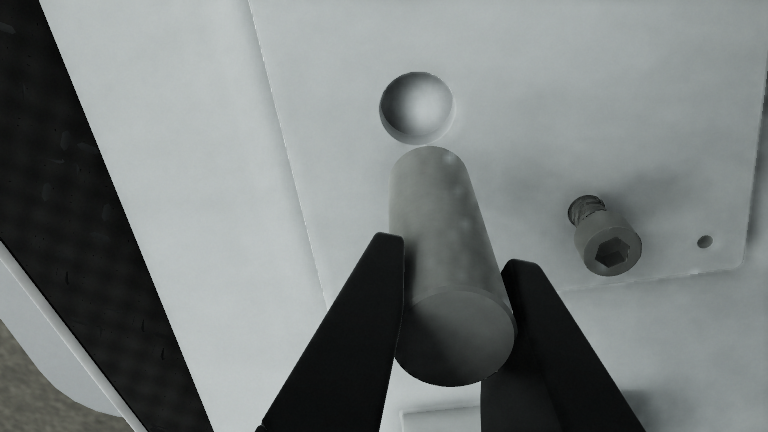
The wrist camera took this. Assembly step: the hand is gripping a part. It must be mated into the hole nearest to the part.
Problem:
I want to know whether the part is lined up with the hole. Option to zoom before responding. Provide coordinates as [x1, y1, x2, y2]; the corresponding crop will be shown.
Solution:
[230, 0, 600, 370]
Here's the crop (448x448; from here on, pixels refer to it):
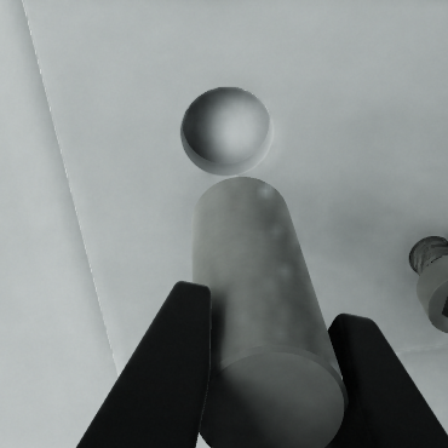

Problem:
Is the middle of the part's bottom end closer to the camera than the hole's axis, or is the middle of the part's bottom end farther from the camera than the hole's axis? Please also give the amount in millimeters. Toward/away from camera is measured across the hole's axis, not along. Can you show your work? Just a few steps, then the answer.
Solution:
Leading end at (240, 221), hole at (226, 133)
Gap along the axis ≈ 23.4 mm
Pushed straight in, it lands at (234, 172)
Its miss has a component of 40.3 px farther from the camera
Scale that way ≈ 5.01 px/mm
Offset = 40.3 / 5.01 = 8.0 mm
Answer: 8.0 mm farther

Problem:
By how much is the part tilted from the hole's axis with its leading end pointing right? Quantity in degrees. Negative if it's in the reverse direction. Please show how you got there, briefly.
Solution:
Leading end at (240, 221)
30 mm back along its center line: (255, 316)
If it were straight, that would be at (251, 317)
The difference has a component of 4.1 px right
At about 7.86 px/mm, that's 4.1 / 7.86 = 0.5 mm
Its rear end leans asin(0.5 / 30) = 1° that way, so its leading end points left
Answer: -1

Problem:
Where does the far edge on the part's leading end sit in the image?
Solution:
(245, 265)

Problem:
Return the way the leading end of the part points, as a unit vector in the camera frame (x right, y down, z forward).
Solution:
[0.00, -0.45, 0.89]

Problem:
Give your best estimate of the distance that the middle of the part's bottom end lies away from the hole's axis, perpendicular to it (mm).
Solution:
8.1
